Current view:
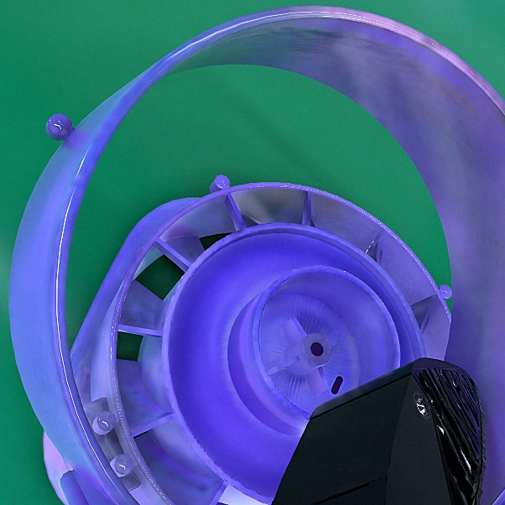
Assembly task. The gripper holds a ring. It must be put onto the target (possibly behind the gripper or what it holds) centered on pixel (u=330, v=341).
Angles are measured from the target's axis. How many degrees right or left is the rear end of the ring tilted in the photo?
3° right.
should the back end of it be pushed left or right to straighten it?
left
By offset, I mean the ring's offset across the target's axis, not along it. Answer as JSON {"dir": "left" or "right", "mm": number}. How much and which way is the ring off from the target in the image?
{"dir": "left", "mm": 30.2}
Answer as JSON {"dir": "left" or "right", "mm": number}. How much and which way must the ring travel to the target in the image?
{"dir": "right", "mm": 30.2}
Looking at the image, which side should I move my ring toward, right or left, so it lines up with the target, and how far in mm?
Right, 30.2 mm
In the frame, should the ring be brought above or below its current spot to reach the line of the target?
Below
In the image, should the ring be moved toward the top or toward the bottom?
Bottom
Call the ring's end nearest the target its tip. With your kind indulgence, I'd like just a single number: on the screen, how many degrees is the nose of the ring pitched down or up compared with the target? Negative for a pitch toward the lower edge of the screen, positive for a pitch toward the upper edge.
+18°
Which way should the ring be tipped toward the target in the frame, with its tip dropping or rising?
dropping
